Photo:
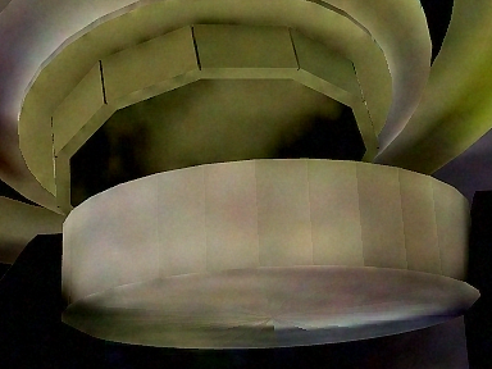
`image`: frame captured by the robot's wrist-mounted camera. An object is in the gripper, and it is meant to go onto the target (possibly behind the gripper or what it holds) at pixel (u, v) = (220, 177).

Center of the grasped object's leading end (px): [267, 236]
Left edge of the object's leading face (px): [70, 247]
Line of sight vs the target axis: 57°
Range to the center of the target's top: 8.0 cm
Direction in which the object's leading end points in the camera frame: [-0.05, -0.97, 0.25]
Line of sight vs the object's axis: 73°
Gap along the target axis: 7.9 mm
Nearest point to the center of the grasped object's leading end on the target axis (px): [233, 242]
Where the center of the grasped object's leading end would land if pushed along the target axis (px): [253, 171]
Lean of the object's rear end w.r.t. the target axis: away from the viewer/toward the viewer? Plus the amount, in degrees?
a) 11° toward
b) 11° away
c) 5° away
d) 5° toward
b
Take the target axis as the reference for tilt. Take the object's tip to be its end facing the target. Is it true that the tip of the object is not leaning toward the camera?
No
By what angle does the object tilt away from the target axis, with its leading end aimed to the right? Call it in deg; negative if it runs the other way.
9
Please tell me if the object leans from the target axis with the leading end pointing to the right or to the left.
Right
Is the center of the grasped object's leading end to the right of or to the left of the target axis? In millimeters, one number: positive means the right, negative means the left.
3.5
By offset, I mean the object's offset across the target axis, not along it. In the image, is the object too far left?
No
